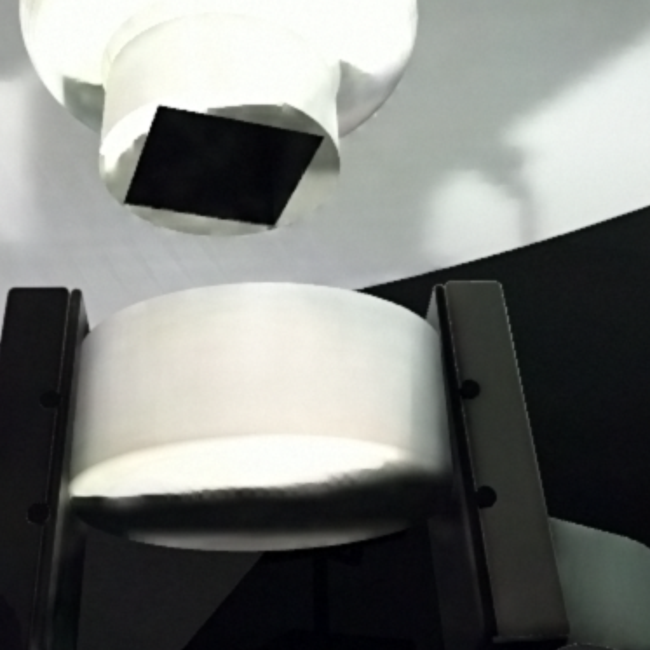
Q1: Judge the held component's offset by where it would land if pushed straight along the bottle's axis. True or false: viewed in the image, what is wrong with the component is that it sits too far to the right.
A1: True
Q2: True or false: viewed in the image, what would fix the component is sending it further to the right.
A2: False
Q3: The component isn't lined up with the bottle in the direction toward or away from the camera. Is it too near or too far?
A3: Too near
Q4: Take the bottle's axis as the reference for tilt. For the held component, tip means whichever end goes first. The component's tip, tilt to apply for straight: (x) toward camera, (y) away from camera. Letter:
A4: y
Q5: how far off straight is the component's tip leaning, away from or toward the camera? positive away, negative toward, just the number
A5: -4°
